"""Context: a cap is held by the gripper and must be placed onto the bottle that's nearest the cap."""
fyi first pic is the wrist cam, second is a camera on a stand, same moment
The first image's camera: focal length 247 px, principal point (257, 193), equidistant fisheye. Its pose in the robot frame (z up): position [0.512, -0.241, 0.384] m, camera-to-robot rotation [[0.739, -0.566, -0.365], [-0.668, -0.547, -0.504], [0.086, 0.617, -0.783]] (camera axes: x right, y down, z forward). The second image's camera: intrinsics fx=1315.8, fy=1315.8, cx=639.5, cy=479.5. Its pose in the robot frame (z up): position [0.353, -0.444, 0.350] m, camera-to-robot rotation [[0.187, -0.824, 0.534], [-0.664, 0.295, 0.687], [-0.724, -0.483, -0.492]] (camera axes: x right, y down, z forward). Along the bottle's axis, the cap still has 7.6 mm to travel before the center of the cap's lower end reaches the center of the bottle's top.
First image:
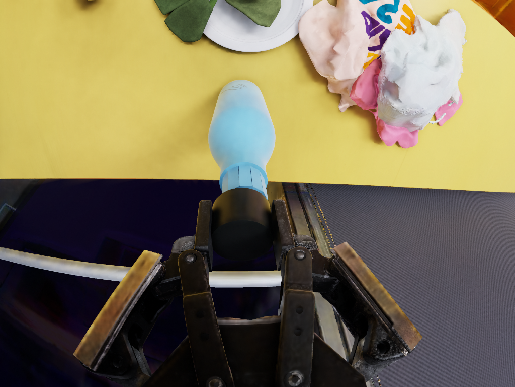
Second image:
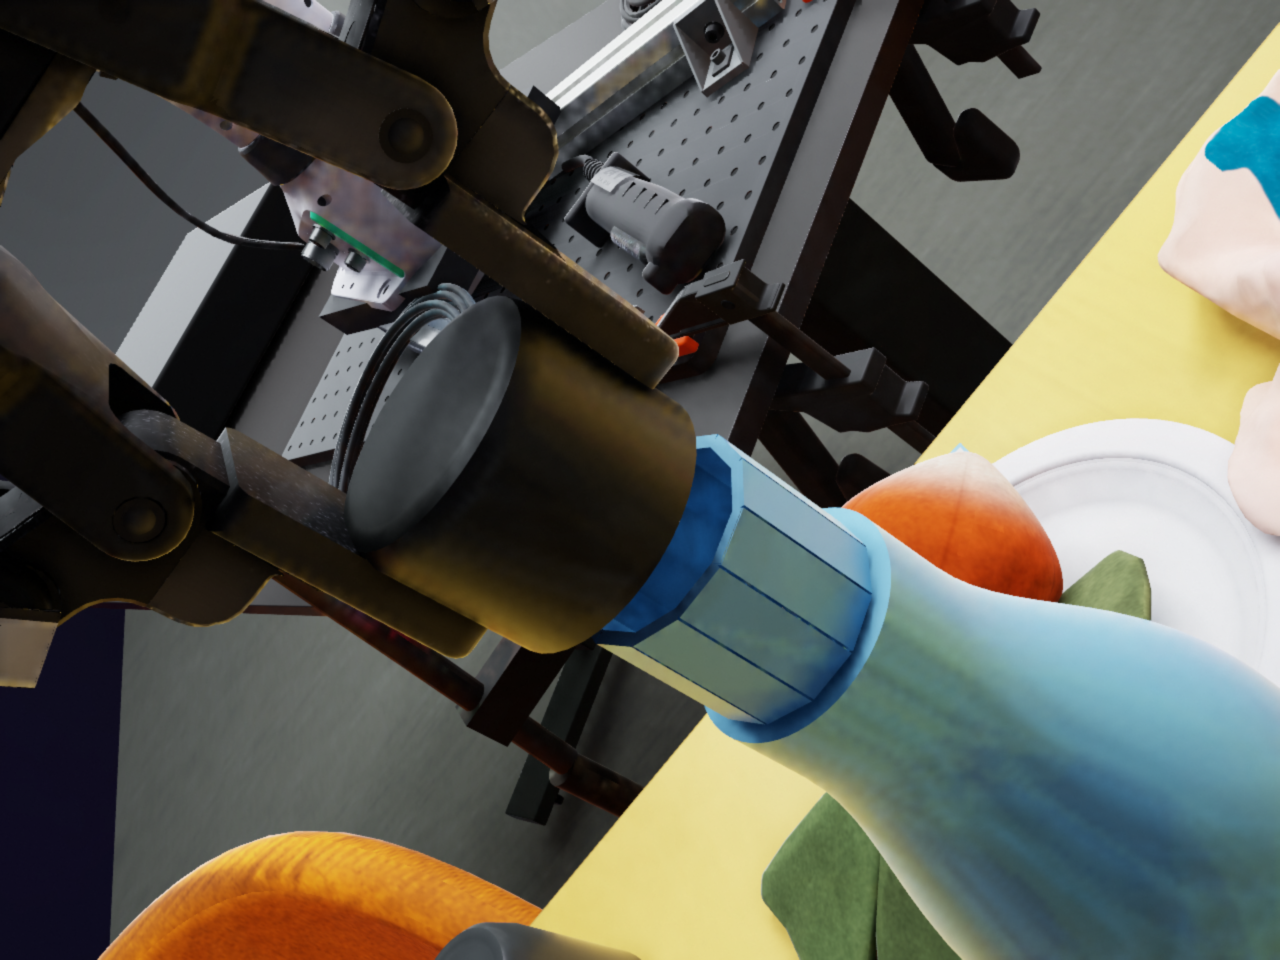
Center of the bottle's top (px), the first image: (244, 205)
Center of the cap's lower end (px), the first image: (241, 211)
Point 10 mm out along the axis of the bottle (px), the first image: (245, 215)
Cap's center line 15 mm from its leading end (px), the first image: (241, 227)
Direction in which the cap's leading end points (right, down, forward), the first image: [-0.08, -0.62, 0.78]
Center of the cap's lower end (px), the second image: (597, 522)
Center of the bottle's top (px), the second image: (656, 537)
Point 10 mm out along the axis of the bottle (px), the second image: (600, 501)
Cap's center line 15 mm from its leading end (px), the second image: (508, 466)
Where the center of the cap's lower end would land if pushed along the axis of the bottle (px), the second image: (639, 548)
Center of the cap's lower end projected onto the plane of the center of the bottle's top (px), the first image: (240, 203)

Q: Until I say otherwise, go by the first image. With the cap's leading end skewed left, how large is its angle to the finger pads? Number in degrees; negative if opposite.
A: 0

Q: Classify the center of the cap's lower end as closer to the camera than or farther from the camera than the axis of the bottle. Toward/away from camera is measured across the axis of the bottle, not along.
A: Closer

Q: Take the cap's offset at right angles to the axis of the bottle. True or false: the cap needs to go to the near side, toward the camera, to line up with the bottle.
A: False
